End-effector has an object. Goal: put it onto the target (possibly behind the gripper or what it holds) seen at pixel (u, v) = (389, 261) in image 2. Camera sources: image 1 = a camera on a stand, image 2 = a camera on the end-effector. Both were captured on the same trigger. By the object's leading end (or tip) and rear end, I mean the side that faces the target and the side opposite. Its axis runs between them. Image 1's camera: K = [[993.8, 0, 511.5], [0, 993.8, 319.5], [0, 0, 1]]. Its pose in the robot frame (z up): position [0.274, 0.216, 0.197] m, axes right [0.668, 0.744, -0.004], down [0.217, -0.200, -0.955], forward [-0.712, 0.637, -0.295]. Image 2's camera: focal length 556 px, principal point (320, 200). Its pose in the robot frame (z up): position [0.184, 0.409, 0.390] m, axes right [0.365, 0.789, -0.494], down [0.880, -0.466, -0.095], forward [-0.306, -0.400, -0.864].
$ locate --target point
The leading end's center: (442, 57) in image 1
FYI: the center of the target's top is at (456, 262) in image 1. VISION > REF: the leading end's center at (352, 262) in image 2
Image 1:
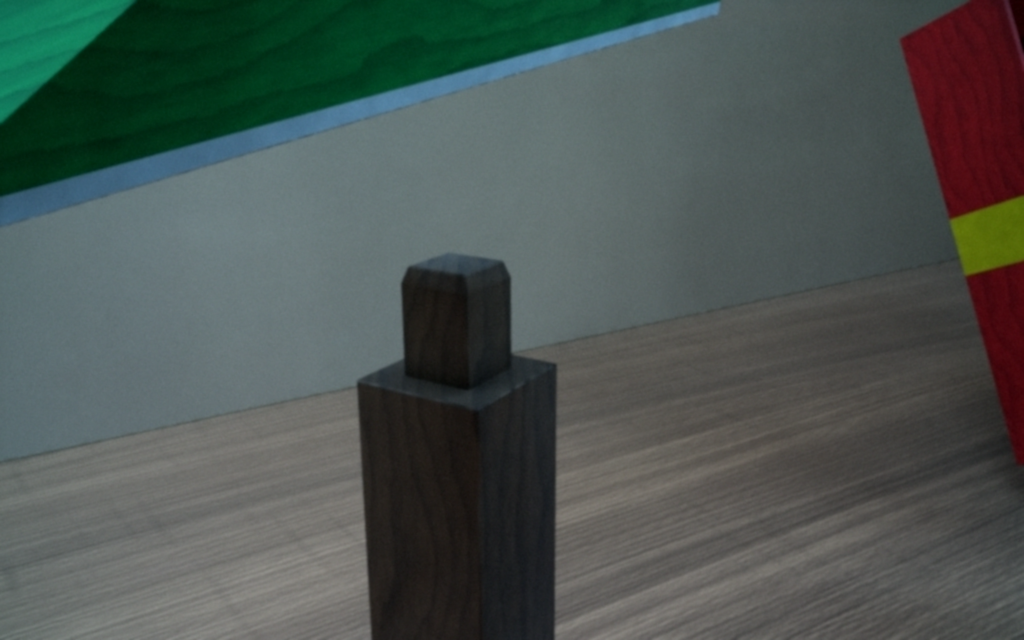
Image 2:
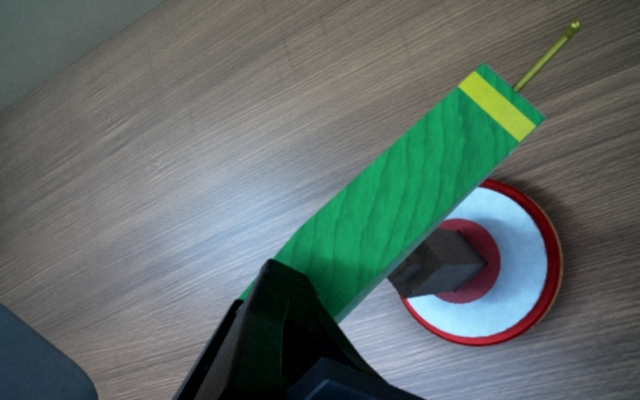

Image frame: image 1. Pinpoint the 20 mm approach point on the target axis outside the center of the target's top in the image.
(453, 147)
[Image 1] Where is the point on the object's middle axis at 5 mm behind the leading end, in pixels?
(445, 26)
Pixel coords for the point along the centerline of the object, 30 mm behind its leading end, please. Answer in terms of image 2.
(320, 281)
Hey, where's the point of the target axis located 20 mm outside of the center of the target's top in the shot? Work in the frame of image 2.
(371, 261)
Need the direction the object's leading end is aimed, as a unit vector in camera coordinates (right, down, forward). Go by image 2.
[0.43, -0.12, 0.90]
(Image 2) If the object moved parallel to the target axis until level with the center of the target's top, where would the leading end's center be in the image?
(386, 262)
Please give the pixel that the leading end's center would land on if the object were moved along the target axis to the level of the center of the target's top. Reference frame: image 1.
(447, 264)
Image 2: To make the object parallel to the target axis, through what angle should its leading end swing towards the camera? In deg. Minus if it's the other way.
4
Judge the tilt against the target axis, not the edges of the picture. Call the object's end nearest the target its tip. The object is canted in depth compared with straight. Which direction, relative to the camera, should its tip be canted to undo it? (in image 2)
Toward the camera
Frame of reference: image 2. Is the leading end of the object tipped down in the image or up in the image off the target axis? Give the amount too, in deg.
up, 13°
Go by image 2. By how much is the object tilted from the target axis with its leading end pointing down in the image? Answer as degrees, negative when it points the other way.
-13
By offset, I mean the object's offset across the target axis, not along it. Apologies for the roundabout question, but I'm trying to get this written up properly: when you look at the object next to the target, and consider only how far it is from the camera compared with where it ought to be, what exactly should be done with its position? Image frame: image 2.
Move it closer to the camera
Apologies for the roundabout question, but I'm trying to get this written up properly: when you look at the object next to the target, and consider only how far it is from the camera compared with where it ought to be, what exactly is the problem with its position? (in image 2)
It's too far from the camera
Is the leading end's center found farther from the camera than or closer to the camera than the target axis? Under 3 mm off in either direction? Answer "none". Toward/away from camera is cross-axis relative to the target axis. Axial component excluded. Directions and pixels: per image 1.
none
